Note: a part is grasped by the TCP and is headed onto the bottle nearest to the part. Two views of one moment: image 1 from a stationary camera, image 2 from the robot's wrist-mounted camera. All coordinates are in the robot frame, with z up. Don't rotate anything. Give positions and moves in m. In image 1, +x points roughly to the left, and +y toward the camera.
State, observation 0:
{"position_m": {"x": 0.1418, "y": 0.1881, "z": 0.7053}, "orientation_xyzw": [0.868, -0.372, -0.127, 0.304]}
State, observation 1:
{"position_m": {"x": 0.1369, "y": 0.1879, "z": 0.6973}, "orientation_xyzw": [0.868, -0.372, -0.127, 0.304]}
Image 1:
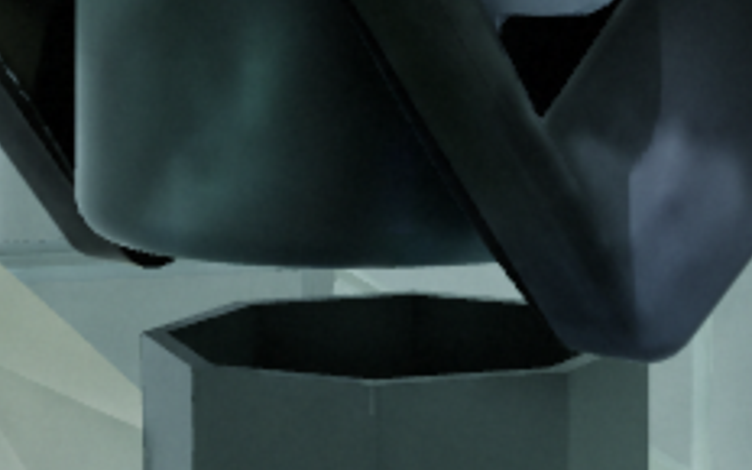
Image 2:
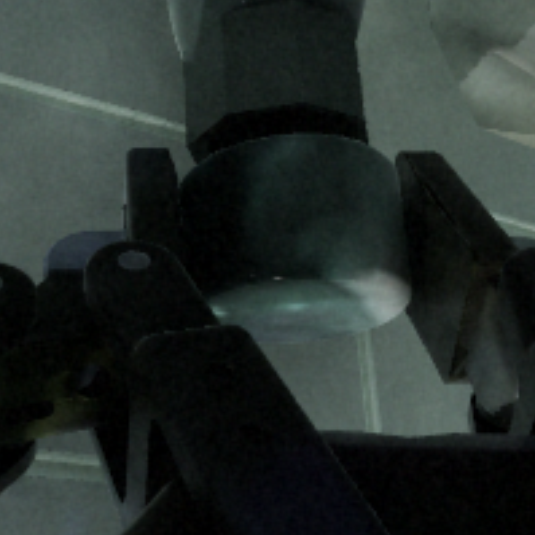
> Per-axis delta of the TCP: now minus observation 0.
{"x": -0.0049, "y": -0.0002, "z": -0.0080}
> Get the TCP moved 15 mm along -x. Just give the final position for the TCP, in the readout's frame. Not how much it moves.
{"x": 0.1219, "y": 0.1879, "z": 0.6973}
